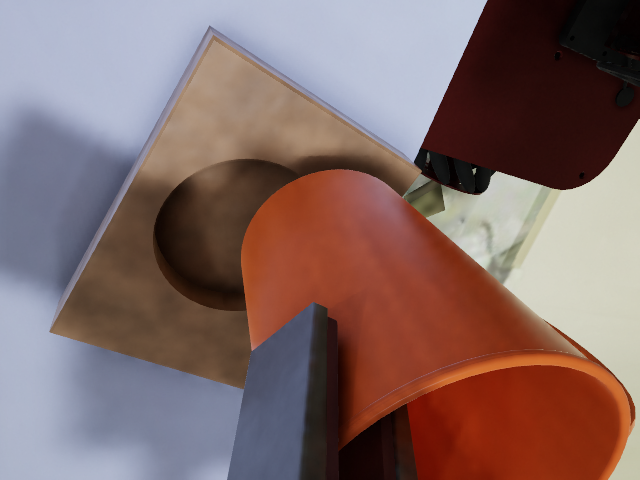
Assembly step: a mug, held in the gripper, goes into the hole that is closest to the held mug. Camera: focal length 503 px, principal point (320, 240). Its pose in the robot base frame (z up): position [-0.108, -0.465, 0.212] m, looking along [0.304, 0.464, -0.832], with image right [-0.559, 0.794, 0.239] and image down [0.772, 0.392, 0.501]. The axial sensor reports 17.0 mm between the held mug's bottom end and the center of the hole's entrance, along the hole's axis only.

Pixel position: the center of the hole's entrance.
(244, 241)
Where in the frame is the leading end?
(328, 250)
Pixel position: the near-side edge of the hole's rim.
(213, 164)
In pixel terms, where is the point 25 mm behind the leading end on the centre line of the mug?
(348, 287)
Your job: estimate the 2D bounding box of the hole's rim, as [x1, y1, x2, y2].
[153, 159, 329, 310]
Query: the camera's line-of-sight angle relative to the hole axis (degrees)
31
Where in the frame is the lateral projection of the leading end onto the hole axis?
(250, 263)
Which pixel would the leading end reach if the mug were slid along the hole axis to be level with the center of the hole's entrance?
(318, 229)
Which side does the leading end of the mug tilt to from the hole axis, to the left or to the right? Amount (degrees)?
1° left
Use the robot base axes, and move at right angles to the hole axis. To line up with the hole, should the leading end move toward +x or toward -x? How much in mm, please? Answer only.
18.7 mm +x
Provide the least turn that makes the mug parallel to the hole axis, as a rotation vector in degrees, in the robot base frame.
[1, 1, 0]
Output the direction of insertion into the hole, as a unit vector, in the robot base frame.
[0.00, 0.00, -1.00]
